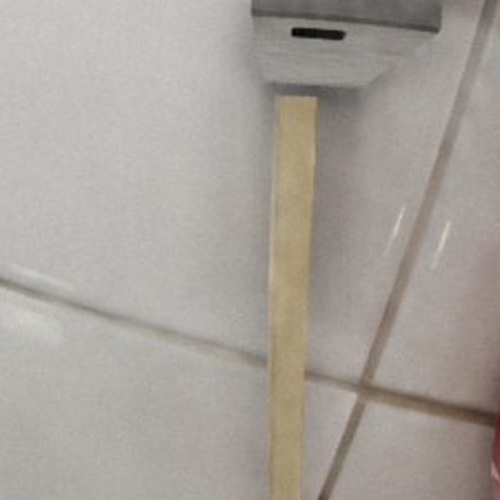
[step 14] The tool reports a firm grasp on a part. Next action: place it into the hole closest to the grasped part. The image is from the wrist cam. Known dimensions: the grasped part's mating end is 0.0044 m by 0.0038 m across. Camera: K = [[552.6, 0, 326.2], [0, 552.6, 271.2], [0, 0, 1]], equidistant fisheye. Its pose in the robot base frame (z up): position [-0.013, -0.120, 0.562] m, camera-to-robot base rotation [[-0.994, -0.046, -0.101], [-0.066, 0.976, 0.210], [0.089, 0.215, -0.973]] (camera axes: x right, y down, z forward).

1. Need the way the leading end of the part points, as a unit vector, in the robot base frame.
[0.02, -0.99, 0.12]

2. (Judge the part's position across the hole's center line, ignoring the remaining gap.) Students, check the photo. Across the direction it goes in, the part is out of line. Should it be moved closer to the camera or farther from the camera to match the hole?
Closer

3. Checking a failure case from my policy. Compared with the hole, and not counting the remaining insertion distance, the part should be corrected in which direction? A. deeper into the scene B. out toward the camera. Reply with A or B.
B

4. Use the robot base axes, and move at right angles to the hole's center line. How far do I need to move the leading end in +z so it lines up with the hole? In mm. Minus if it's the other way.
3

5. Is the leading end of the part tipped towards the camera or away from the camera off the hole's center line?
Towards

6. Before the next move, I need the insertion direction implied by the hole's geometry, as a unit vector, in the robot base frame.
[0.00, -1.00, 0.00]

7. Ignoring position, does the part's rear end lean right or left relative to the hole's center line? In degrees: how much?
Right, 1°

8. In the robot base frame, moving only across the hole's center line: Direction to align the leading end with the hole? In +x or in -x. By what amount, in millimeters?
-x, 2 mm

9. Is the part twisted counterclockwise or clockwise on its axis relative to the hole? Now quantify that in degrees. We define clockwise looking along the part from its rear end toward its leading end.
Clockwise, 10°
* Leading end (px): (296, 96)
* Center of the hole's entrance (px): (318, 34)
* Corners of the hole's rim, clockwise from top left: (291, 26), (348, 31), (342, 40), (290, 36)
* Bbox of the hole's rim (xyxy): [290, 26, 348, 40]
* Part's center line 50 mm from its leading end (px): (283, 459)
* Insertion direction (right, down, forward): [0.07, -0.98, -0.21]
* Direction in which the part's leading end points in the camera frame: [0.06, -0.94, -0.33]
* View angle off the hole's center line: 78°
